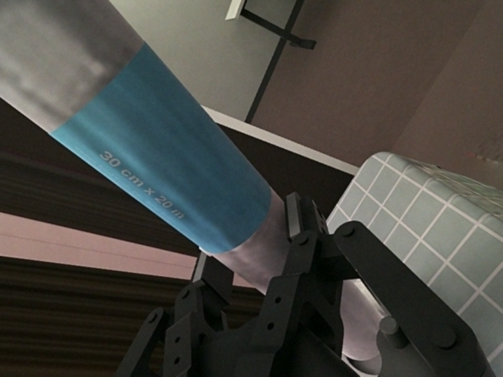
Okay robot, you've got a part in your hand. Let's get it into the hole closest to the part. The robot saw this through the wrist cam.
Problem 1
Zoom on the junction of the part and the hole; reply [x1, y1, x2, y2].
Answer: [260, 177, 460, 377]
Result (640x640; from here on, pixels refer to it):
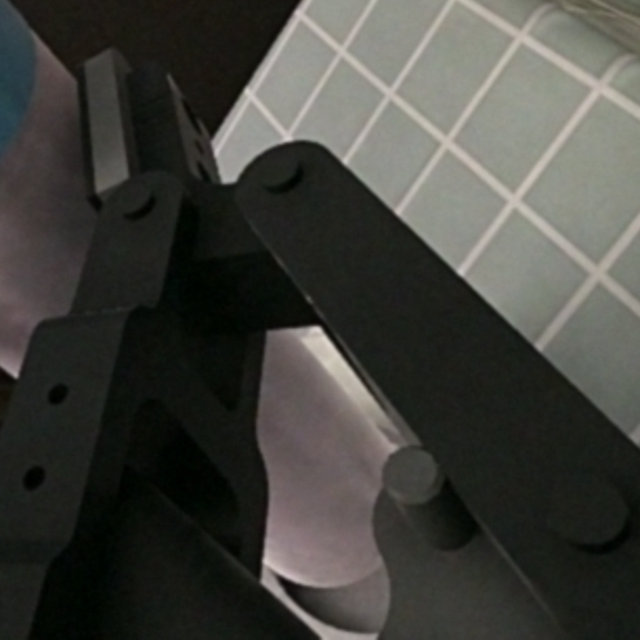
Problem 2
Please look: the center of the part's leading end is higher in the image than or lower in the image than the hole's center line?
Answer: Higher
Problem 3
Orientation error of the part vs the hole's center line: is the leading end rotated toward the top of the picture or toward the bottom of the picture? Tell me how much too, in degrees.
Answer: 1° down
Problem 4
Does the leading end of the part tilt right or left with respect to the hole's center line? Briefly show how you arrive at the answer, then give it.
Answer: Leading end at (319, 493)
50 mm back along its center line: (244, 423)
If it were straight, that would be at (271, 422)
The difference has a component of 26.5 px left
At about 4.3 px/mm, that's 26.5 / 4.3 = 6.2 mm
Its back end leans asin(6.2 / 50) = 7° that way, so its leading end points right
Answer: Right
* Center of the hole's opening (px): (352, 526)
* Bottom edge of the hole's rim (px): (380, 633)
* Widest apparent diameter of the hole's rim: 212 px
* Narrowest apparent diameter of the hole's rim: 188 px
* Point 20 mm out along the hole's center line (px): (337, 502)
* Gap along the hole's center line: 16.3 mm
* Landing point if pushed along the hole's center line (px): (333, 513)
